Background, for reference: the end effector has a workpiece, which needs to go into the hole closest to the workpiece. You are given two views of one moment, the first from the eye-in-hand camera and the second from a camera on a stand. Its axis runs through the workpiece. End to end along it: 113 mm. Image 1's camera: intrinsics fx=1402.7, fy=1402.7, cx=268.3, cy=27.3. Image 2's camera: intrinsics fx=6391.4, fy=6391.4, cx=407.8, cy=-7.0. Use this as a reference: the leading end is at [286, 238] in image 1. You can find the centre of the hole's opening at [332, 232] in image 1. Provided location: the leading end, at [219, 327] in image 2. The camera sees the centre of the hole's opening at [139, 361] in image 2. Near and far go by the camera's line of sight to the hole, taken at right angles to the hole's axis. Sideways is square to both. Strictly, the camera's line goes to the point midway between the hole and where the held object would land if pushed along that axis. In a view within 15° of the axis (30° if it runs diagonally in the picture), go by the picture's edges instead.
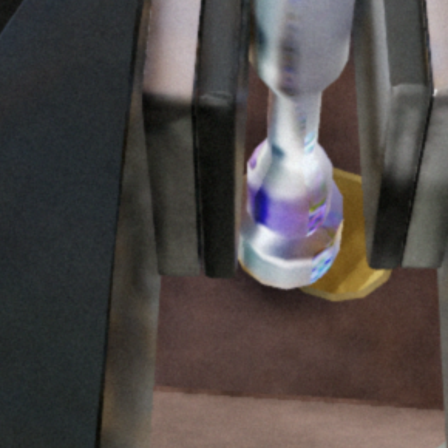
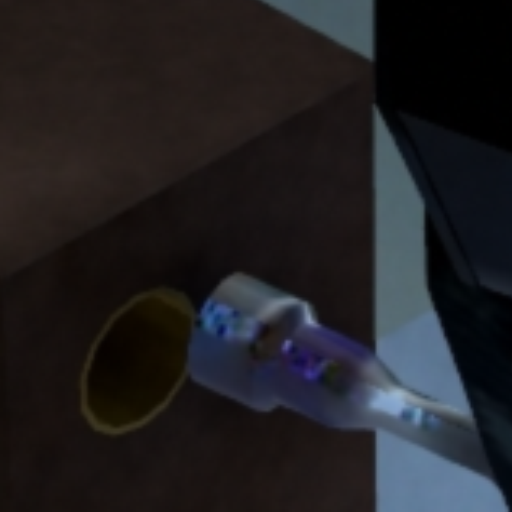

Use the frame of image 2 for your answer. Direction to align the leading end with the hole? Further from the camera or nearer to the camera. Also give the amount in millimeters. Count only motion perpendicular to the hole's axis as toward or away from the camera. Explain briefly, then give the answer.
Image 2: leading end at [219, 327], hole at [139, 361]
Image 1: leading end at [286, 238], hole at [332, 232]
Let g be the gap along the axis, d the offset away from image 2's camera, and s the offset downward in image 2
s ≈ -6.2 mm
In image 2 it looks 4.5 mm out along the axis: 0.8 g + 0.6 d = 4.5
In image 1 it looks -3.2 mm across the axis (right is positive): -0.98 d + 0.2 s = -3.2
Solving: g = 4.1 mm, d = 2.0 mm
Answer: Nearer, 2.0 mm

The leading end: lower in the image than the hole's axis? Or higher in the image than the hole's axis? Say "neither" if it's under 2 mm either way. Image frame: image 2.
Higher

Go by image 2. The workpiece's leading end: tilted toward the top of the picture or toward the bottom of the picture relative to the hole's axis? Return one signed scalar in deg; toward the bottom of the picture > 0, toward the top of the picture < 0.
6

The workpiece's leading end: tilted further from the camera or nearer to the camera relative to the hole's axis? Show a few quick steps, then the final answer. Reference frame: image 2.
Leading end at [219, 327]
20 mm back along its center line: [411, 413]
If it were straight, that would be at [381, 423]
The difference has a component of 26.5 px further from the camera
At about 6.52 px/mm, that's 26.5 / 6.52 = 4.1 mm
Its back end leans asin(4.1 / 20) = 12° that way, so its leading end points nearer to the camera
Answer: Nearer

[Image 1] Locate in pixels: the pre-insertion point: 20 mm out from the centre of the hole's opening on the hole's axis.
[392, 154]

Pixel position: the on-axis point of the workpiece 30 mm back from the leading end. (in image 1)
[294, 77]

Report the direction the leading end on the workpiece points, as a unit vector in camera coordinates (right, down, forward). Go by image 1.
[-0.01, 0.55, 0.83]

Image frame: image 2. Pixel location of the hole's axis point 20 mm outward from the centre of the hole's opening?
[298, 457]

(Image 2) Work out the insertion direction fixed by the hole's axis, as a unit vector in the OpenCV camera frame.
[-0.71, -0.38, 0.59]

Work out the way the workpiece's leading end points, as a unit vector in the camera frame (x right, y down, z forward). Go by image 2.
[-0.84, -0.35, 0.40]

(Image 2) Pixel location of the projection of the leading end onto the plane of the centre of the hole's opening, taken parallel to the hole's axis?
[187, 308]

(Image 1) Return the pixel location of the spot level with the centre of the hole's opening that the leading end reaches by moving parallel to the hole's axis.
[276, 252]

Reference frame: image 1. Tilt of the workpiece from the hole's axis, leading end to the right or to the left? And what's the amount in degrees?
Right, 12 degrees
